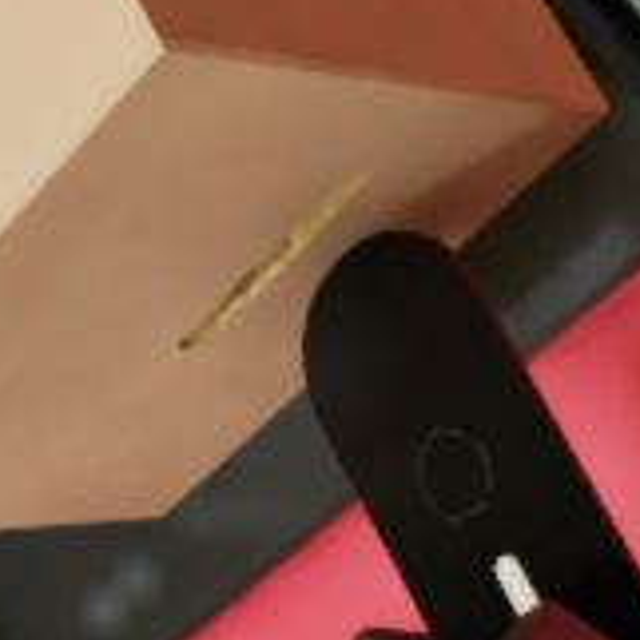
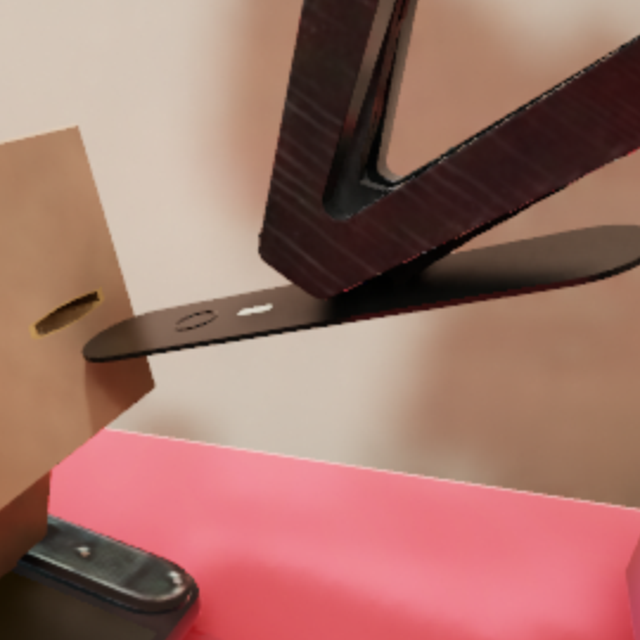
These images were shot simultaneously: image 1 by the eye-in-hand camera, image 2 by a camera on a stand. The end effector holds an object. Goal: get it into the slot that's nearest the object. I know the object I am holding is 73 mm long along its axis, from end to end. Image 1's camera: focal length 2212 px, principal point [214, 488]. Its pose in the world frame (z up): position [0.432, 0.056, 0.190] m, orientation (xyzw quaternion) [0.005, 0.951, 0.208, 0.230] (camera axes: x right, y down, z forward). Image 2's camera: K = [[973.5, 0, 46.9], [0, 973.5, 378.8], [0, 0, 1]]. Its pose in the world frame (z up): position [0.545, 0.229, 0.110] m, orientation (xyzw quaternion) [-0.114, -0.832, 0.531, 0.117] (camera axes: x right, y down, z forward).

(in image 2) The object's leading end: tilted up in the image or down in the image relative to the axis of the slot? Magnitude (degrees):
1 degree up
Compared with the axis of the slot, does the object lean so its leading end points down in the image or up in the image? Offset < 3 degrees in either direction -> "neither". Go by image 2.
neither
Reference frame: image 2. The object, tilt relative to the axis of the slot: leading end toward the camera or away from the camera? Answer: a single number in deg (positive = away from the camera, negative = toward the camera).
0
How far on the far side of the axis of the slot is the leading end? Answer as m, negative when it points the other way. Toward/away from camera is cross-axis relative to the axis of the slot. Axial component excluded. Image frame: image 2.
0.003
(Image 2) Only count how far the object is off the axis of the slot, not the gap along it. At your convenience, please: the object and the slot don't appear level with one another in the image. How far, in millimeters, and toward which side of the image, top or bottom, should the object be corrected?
Toward the top, 5 mm
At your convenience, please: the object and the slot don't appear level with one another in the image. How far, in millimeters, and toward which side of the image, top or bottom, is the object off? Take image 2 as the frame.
Toward the bottom, 5 mm
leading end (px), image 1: [343, 258]
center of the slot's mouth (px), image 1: [267, 268]
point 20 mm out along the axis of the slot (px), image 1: [398, 514]
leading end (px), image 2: [90, 343]
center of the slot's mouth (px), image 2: [69, 313]
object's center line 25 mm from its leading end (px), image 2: [244, 315]
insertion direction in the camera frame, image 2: [-0.81, 0.15, 0.57]
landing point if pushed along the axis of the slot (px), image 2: [87, 343]
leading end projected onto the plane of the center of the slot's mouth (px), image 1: [339, 251]
